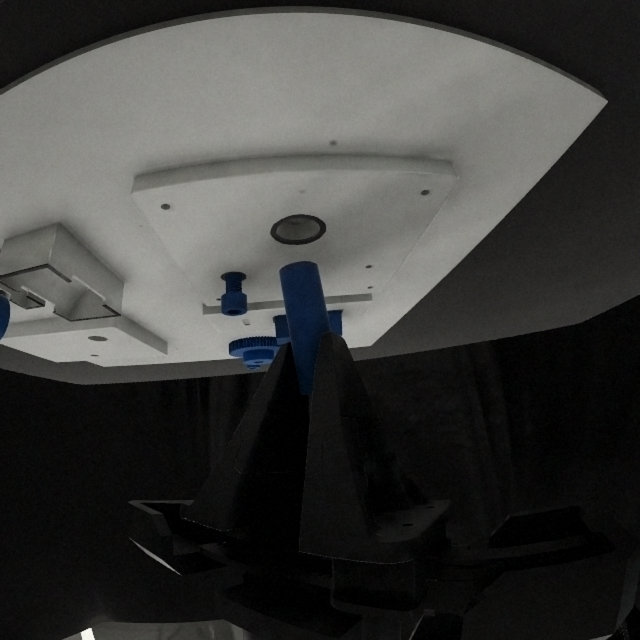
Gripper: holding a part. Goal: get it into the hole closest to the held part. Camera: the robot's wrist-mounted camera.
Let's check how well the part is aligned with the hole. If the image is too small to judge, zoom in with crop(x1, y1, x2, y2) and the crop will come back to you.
crop(200, 170, 400, 370)
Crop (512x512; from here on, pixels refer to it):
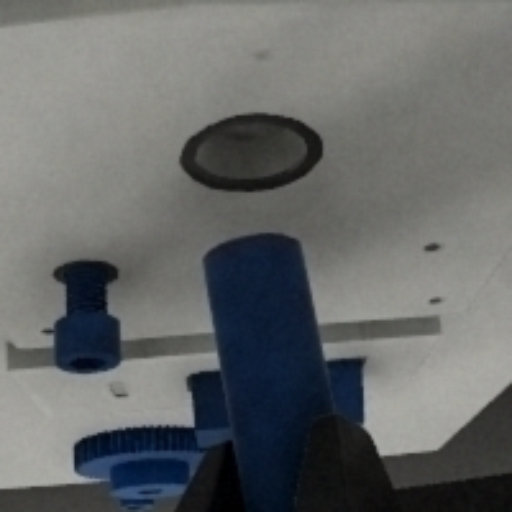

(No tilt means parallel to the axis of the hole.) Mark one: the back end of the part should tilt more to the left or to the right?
left

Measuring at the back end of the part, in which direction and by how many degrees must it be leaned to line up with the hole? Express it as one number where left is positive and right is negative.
+4°

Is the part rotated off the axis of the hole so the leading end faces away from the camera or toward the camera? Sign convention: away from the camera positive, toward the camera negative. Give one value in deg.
-6

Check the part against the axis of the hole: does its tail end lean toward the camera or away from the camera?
Away

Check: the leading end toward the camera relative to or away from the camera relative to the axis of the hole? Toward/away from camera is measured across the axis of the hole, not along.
Away

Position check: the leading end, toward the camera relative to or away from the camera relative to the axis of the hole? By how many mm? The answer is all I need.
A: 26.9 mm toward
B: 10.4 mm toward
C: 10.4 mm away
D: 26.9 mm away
C

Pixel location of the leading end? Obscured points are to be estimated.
(251, 251)

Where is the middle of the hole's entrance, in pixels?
(251, 155)

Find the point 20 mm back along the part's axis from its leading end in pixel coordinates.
(273, 373)

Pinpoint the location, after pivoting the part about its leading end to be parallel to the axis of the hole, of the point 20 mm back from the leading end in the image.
(263, 370)

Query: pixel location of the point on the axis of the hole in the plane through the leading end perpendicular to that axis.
(257, 219)

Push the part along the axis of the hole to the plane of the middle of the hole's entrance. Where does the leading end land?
(245, 190)
